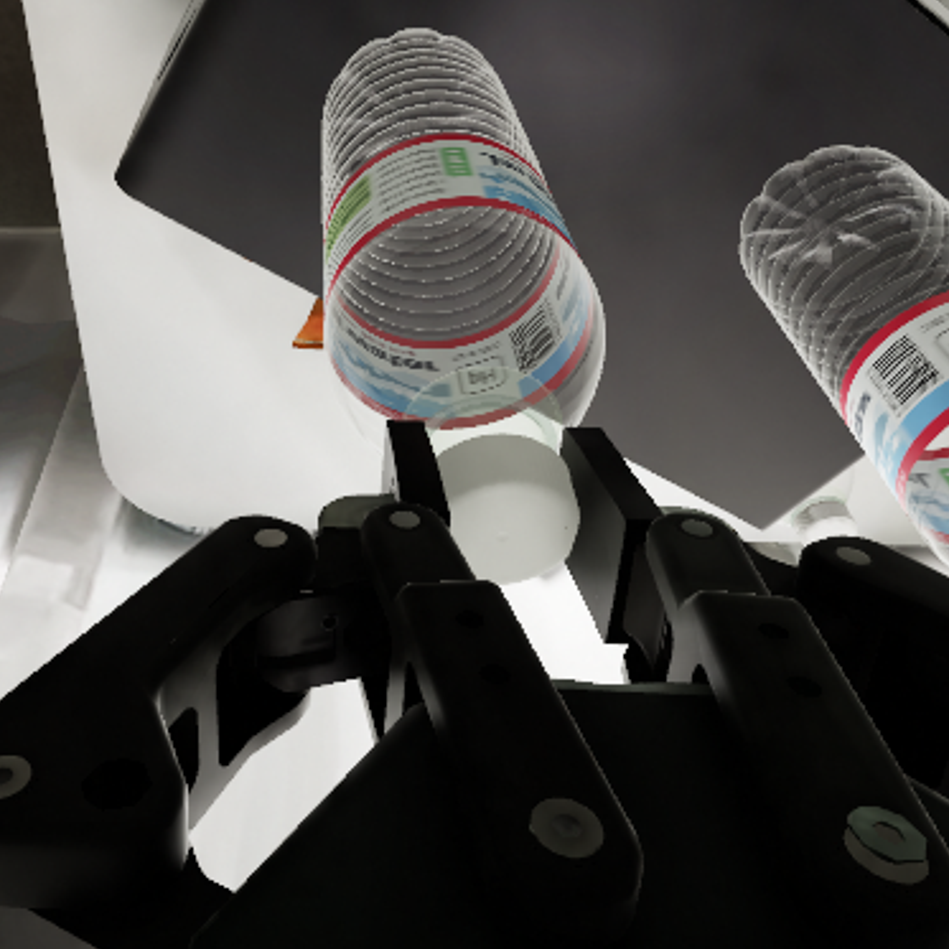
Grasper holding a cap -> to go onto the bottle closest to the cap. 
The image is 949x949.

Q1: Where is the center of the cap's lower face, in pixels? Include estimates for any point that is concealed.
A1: (492, 491)
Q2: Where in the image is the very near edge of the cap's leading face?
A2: (481, 435)
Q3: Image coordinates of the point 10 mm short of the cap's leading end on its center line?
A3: (501, 532)
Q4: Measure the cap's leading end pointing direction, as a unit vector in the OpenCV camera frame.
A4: [0.01, -0.61, 0.79]
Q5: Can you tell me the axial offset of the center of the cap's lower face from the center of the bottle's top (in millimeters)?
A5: 13.3 mm
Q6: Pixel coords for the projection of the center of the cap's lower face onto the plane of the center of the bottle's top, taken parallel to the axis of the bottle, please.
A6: (483, 443)
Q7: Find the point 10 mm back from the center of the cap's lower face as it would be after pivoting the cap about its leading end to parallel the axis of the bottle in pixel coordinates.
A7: (501, 532)
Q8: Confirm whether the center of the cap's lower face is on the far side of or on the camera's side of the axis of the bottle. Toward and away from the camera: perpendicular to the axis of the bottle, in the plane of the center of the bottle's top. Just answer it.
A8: camera's side
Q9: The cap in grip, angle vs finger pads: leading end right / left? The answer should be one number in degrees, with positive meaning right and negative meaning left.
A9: 0
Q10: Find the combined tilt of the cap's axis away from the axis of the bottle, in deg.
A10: 0 degrees
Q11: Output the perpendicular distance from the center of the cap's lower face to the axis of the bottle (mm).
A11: 3.5 mm
